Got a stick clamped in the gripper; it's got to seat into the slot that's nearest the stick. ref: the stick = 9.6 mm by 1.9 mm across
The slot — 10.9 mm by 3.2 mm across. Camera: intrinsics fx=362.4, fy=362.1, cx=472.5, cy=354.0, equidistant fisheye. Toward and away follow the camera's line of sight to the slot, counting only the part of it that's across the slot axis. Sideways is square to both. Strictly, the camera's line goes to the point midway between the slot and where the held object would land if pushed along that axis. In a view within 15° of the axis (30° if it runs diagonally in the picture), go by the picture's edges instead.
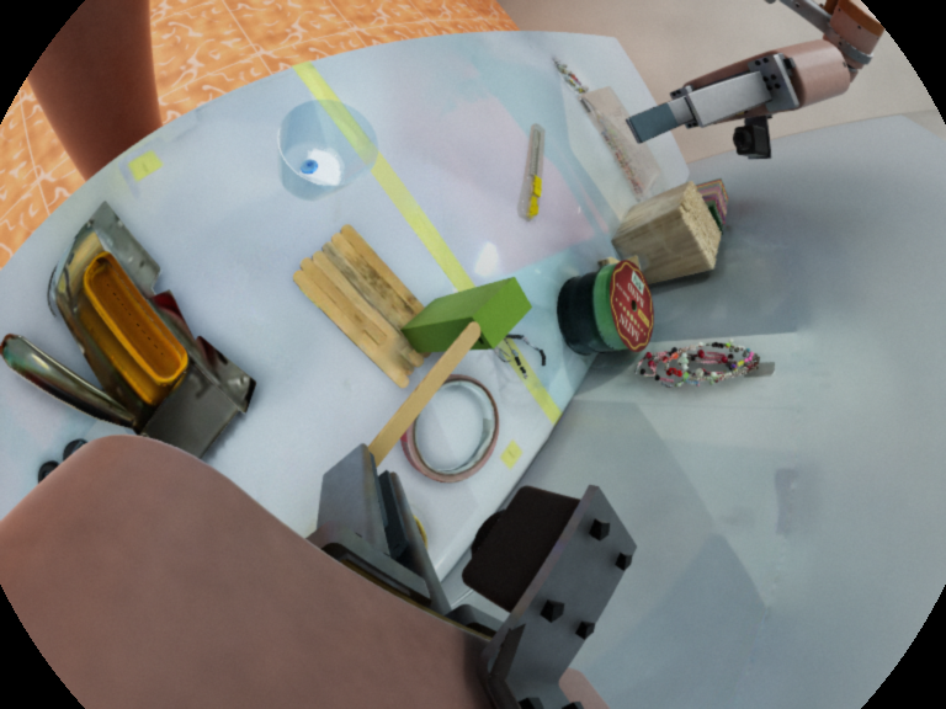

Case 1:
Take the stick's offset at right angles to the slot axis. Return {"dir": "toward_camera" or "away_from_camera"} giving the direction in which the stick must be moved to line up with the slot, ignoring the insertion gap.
{"dir": "away_from_camera"}
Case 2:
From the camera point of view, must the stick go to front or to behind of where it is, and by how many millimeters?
To behind, 9 mm
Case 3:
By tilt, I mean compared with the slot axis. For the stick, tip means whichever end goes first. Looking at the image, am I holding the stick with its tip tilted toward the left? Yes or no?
Yes
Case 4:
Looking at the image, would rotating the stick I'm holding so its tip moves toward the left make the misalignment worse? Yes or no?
Yes
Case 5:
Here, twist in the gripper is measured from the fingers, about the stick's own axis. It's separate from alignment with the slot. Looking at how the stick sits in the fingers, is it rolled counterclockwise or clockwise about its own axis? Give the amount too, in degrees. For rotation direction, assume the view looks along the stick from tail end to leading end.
Can't tell exactly from this view: somewhere between 20° clockwise and 11° counterclockwise. I'd look again from closer, or from another side.
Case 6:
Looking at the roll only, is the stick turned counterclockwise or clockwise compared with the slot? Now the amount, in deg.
Hard to tell from this view: probably between 25° clockwise and 6° counterclockwise. A closer look or another angle would help.
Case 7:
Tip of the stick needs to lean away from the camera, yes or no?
No
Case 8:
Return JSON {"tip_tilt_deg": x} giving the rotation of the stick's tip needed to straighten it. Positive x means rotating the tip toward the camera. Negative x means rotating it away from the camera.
{"tip_tilt_deg": 5}
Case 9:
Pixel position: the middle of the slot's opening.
(478, 336)
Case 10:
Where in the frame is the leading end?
(478, 325)
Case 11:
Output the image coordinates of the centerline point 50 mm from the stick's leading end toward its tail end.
(421, 395)
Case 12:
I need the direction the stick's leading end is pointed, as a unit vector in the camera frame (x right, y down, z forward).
[0.51, -0.67, 0.54]
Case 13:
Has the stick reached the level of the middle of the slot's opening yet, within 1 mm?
Yes
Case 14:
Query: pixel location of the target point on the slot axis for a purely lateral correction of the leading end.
(477, 337)
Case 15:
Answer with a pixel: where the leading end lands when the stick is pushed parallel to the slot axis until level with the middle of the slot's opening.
(479, 325)
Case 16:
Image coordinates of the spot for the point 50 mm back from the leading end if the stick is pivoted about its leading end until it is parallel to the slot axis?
(412, 391)
